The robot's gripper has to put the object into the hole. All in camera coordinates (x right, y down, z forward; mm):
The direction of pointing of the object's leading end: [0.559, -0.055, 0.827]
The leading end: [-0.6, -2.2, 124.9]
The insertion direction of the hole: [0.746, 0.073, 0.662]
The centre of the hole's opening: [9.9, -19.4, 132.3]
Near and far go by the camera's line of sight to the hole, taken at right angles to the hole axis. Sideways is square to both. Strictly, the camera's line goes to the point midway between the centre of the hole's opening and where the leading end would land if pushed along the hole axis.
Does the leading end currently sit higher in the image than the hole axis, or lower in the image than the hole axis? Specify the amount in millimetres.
lower, 18 mm
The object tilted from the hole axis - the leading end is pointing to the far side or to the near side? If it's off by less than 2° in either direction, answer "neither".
far side
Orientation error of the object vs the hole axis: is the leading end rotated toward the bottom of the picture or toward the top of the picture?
up
